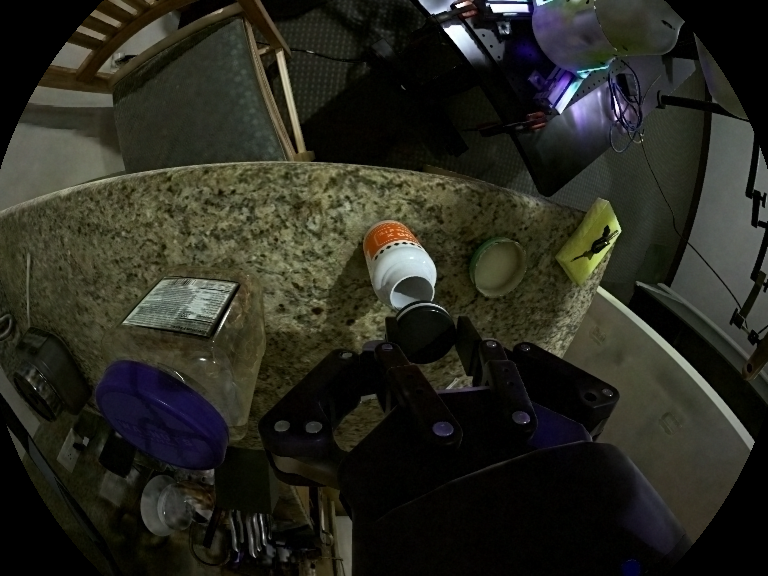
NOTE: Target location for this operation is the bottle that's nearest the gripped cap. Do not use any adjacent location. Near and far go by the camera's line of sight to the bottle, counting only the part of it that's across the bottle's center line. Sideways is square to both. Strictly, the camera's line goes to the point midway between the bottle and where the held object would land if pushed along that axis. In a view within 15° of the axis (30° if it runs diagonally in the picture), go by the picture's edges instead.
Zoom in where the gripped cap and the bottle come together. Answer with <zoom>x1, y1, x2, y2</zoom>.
<zoom>350, 250, 470, 370</zoom>
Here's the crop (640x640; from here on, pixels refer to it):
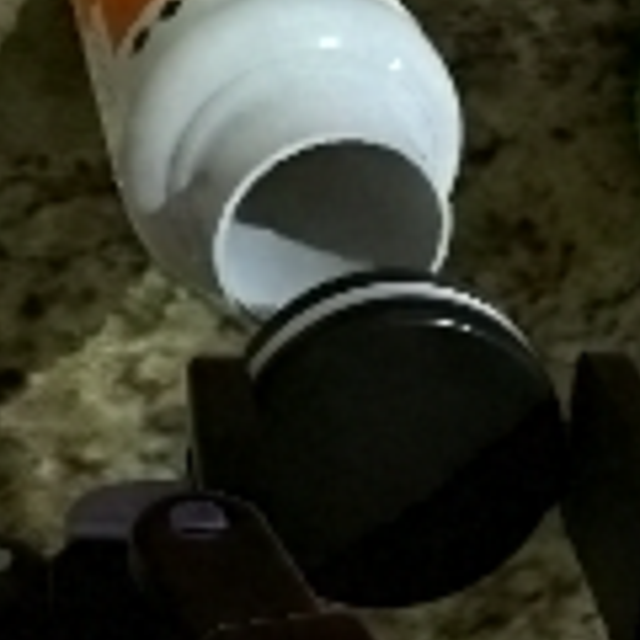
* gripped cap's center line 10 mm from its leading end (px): (396, 454)
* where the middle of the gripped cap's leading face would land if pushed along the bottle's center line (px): (343, 331)
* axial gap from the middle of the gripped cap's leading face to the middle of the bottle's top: 19.4 mm
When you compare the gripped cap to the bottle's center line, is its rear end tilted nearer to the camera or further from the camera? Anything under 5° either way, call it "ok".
nearer
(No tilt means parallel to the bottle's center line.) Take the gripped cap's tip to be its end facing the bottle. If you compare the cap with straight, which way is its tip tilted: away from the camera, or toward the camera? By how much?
Away from the camera, 14 degrees
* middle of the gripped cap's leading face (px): (381, 419)
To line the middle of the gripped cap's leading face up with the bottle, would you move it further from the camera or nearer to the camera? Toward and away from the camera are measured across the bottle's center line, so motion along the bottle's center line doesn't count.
nearer
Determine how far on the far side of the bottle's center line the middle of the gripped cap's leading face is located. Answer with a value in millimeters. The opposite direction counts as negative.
+14.0
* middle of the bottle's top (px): (334, 241)
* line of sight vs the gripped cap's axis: 28°
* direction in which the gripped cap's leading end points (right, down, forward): [-0.06, -0.29, 0.96]
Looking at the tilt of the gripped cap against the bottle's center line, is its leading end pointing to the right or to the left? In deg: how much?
0°
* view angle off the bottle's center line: 34°
